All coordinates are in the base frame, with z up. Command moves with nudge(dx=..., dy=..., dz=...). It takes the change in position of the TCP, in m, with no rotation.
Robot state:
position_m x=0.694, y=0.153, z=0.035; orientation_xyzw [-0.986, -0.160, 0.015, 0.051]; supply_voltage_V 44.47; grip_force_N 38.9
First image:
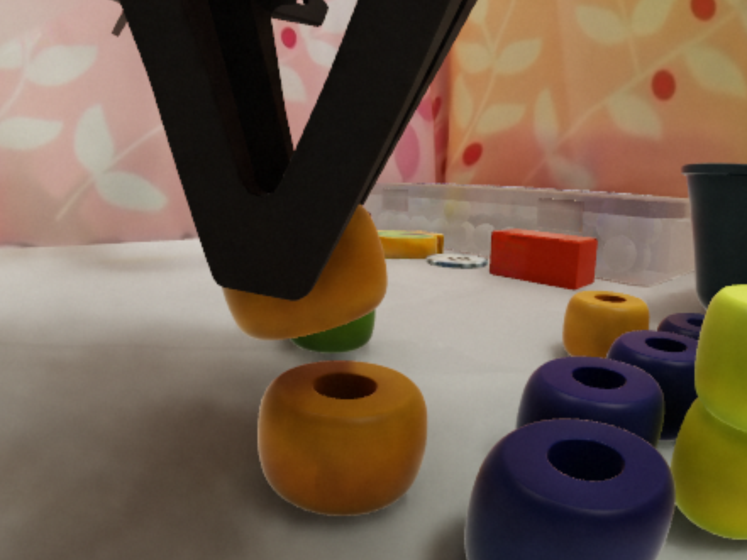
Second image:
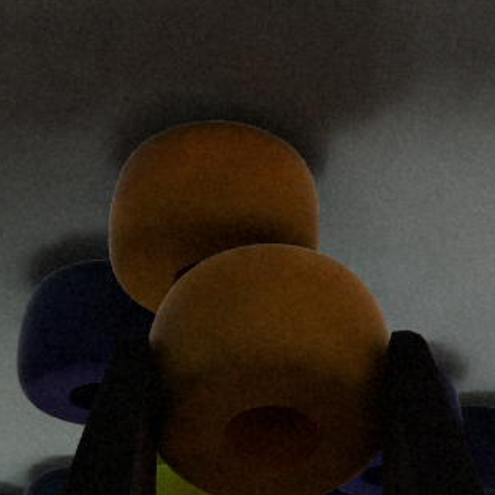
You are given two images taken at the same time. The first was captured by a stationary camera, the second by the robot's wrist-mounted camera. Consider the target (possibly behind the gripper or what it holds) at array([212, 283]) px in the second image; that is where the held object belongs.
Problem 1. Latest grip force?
38.9 N
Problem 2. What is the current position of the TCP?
x=0.694, y=0.153, z=0.035
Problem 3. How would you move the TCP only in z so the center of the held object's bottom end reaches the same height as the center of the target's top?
nudge(dx=0.000, dy=0.000, dz=-0.009)
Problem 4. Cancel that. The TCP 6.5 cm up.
nudge(dx=0.000, dy=0.000, dz=0.065)
